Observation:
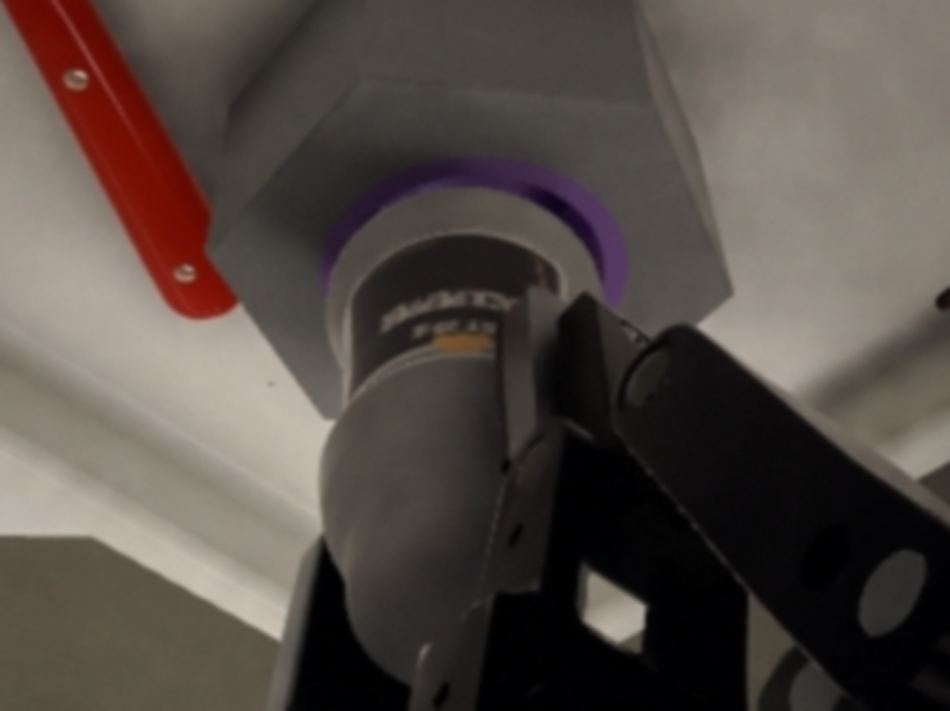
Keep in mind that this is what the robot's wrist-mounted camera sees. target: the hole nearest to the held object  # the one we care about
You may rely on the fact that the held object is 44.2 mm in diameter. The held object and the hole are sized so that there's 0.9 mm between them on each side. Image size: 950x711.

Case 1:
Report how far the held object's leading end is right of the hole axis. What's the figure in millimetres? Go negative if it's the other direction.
-1.8
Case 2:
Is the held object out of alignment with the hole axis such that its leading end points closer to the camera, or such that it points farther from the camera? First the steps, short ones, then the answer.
Leading end at (464, 308)
50 mm back along its center line: (466, 506)
If it were straight, that would be at (475, 571)
The difference has a component of 55.7 px closer to the camera
At about 4.71 px/mm, that's 55.7 / 4.71 = 11.8 mm
Its rear end leans asin(11.8 / 50) = 14° that way, so its leading end points farther from the camera
Final answer: farther
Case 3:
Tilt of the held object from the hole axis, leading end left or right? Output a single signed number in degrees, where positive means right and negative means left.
+1
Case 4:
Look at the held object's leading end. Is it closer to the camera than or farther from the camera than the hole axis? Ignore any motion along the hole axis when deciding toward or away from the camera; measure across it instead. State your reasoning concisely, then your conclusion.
Leading end at (464, 308), hole at (474, 276)
Gap along the axis ≈ 19.8 mm
Pushed straight in, it lands at (461, 227)
Its miss has a component of 50.2 px closer to the camera
Scale that way ≈ 4.27 px/mm
Offset = 50.2 / 4.27 = 11.8 mm
Final answer: closer
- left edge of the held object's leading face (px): (327, 312)
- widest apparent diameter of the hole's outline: 260 px
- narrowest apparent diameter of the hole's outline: 190 px
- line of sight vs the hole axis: 43°
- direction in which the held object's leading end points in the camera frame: [0.00, -0.42, 0.91]
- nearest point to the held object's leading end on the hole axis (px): (478, 358)
